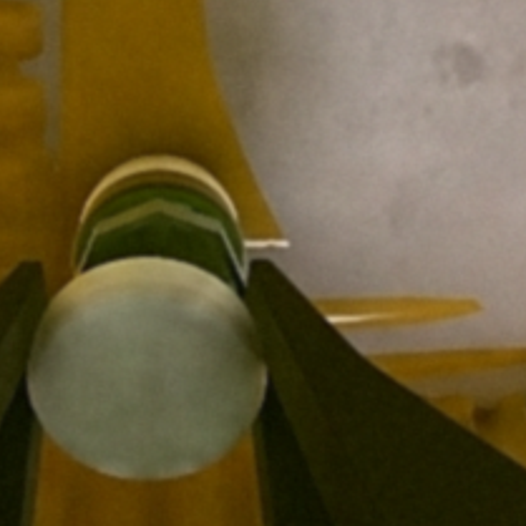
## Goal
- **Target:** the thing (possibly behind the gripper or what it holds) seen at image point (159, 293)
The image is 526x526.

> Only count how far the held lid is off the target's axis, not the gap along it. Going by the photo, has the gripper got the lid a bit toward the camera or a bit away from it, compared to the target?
A bit away from the camera, 5.4 mm.

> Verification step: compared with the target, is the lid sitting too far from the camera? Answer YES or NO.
YES

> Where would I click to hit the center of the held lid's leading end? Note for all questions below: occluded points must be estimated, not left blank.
(147, 359)

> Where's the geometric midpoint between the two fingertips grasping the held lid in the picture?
(146, 291)

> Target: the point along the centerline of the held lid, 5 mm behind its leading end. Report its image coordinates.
(146, 377)

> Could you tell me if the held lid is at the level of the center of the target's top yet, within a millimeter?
No

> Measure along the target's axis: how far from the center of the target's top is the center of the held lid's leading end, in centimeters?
1.14 cm

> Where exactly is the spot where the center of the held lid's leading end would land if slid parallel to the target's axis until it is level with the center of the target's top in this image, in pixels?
(147, 323)
